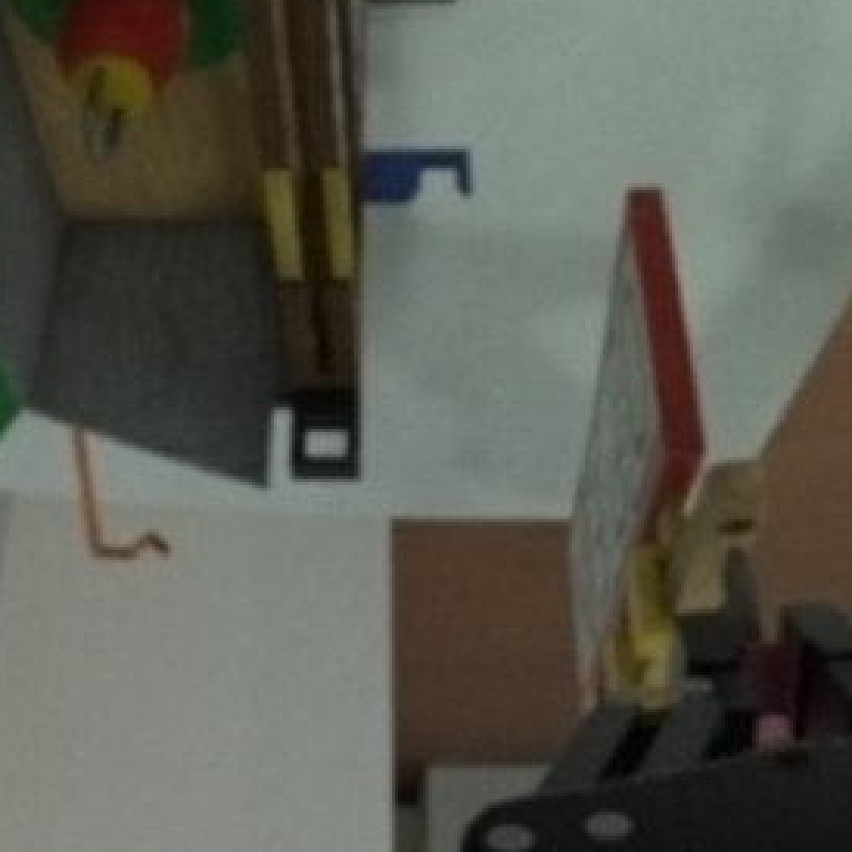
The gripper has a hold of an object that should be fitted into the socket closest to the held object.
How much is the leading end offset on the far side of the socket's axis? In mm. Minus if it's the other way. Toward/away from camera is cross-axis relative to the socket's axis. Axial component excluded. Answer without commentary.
-2
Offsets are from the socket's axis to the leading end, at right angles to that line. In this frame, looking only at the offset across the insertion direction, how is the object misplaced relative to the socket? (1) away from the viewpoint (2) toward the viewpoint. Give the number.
2
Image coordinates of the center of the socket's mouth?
(734,527)
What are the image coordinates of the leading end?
(734,547)
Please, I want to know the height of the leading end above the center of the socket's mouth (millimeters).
4
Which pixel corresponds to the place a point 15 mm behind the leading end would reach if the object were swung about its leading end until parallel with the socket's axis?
(747,632)
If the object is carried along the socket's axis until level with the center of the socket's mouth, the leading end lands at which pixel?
(730,522)
